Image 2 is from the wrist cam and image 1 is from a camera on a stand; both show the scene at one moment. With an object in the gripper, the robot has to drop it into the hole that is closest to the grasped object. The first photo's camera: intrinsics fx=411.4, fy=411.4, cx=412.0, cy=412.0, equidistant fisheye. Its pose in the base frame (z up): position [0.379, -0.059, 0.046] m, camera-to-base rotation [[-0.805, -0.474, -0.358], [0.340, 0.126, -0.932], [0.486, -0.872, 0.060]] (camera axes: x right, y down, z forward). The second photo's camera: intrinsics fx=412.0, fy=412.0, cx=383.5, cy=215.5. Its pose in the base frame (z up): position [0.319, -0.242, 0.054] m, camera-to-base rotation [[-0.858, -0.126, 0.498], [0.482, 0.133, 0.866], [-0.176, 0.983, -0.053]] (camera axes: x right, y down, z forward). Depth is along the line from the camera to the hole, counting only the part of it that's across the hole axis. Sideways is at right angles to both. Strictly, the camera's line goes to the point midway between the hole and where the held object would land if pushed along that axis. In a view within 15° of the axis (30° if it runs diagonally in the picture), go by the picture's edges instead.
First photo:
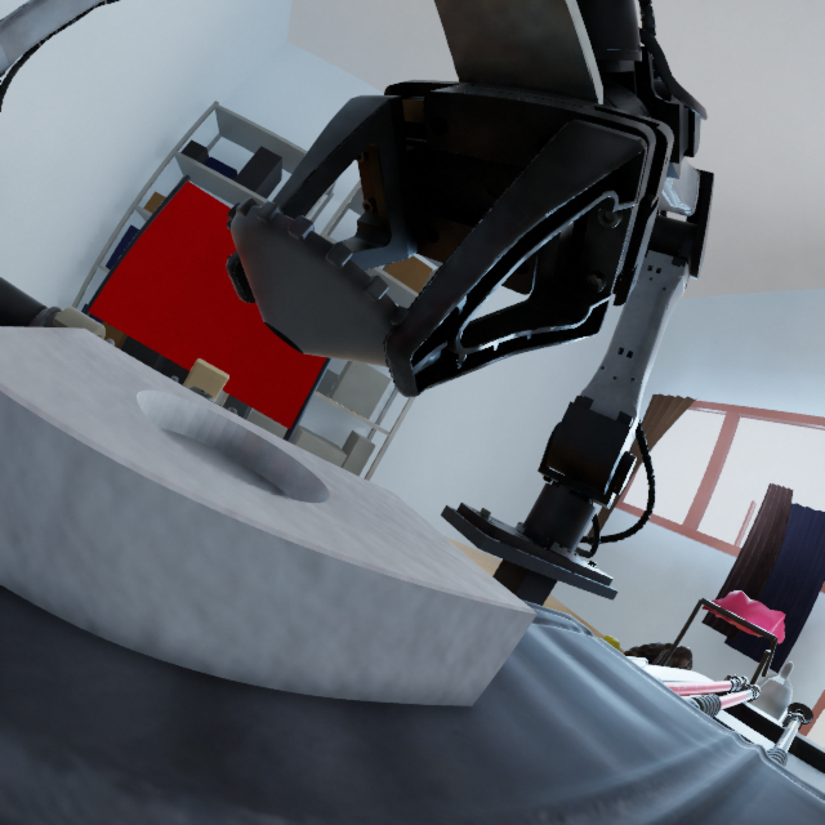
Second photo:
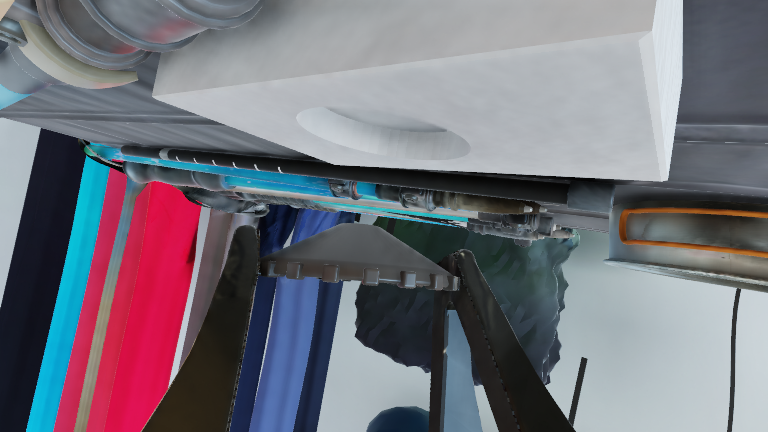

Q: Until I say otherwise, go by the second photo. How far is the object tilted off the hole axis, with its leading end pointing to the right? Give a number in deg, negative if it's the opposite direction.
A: -5
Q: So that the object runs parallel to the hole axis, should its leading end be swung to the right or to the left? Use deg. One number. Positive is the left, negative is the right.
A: -5
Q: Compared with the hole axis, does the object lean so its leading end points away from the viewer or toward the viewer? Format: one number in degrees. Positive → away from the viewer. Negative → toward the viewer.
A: 6
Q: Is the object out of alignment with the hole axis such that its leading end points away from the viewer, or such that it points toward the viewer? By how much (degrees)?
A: 6 degrees away
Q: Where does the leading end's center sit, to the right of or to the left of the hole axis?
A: Left
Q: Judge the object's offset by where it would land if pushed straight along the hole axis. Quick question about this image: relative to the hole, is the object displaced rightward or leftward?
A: It's displaced leftward.
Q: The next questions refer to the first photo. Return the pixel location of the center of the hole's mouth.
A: (235, 443)
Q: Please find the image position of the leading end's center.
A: (283, 338)
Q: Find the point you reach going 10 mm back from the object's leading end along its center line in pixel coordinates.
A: (312, 302)
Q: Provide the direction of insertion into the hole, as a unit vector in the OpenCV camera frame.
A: [-0.49, 0.87, -0.06]
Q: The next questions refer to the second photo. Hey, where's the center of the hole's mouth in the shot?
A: (383, 137)
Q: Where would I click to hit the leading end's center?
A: (360, 226)
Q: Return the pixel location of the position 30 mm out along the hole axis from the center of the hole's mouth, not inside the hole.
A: (363, 247)
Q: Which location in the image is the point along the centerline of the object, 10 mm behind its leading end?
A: (356, 263)
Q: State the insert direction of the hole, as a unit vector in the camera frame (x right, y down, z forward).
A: [0.18, -0.98, 0.05]
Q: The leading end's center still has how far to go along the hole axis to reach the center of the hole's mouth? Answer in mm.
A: 24.7 mm
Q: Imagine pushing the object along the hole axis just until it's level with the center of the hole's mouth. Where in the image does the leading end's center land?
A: (376, 136)
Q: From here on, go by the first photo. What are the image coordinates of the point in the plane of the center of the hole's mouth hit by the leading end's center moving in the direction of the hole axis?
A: (229, 438)
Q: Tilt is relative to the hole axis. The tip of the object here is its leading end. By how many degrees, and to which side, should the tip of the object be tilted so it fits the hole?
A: 8° to the right
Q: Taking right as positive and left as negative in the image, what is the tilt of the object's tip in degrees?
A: -8°
